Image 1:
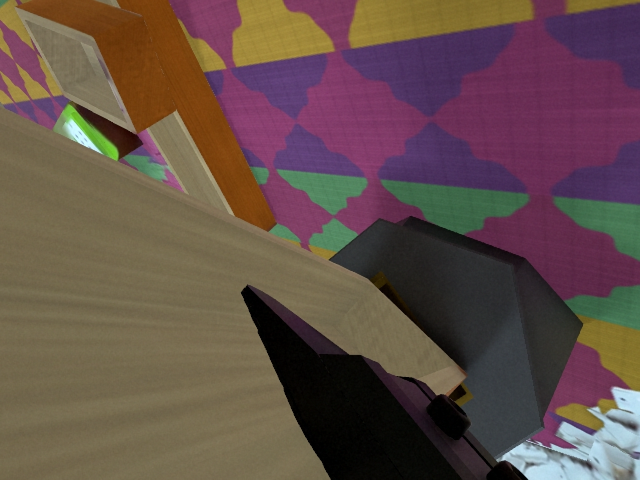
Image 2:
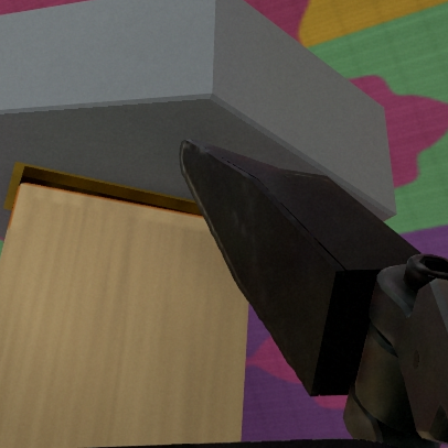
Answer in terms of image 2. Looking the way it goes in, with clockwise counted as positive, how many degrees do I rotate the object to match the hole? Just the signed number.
+10
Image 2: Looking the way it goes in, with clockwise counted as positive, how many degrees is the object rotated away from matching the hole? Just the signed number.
-10
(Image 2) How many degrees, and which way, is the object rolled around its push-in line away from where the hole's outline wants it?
10° counterclockwise.
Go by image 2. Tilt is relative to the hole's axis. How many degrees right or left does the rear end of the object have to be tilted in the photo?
3° right.
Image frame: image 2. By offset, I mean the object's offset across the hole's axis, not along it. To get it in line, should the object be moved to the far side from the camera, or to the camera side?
To the camera side, 1 mm.
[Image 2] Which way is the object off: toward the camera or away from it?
Away from the camera, 1 mm.
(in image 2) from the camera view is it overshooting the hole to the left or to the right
to the right
